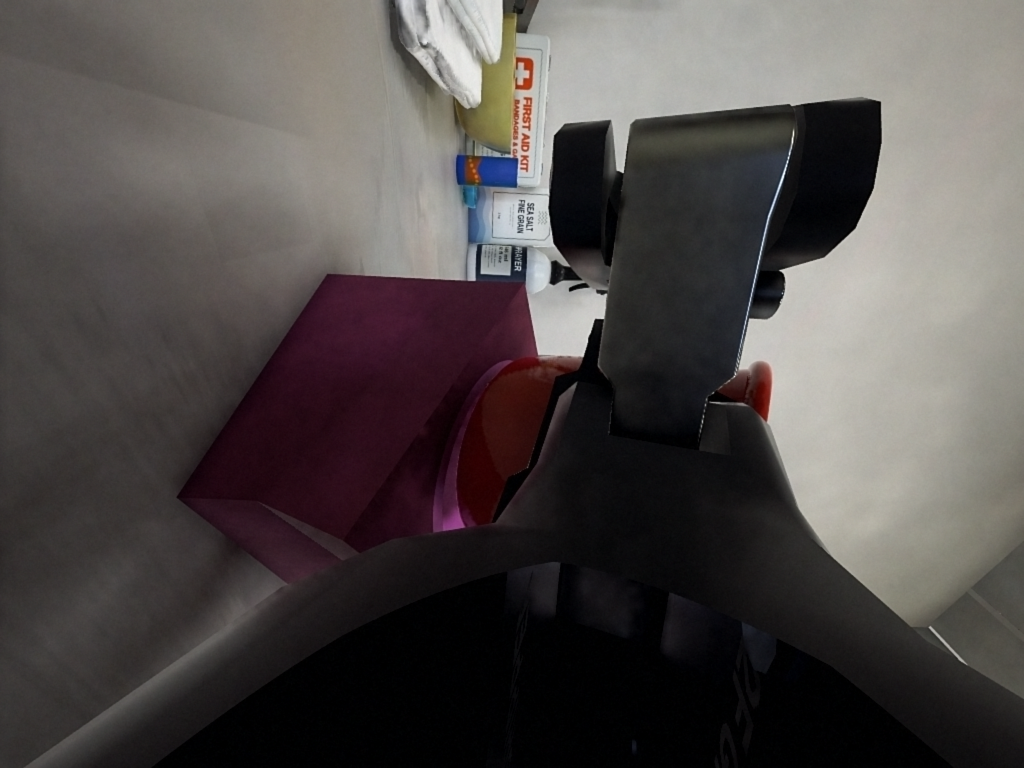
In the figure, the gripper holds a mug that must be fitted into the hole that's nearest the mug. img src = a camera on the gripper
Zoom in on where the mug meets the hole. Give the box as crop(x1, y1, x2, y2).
crop(330, 220, 720, 610)
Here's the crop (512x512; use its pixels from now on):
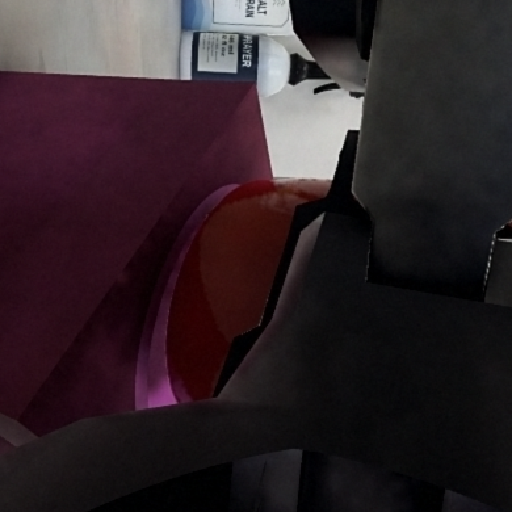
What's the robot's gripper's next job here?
Tilt the mug's rear end 2 degrees toward the top of the picture and 8 degrees away from the viewer, pivoting on its leading end. Move the mug 8 mm toward the bottom of the picture and 7 mm away from the viewer. Then guide it straight in.
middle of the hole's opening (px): (219, 319)
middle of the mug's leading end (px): (241, 299)
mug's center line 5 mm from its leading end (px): (254, 302)
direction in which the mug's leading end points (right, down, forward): [-0.84, -0.14, 0.52]
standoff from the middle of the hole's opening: 9 mm
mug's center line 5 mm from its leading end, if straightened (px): (255, 302)
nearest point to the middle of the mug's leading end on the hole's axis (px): (243, 325)
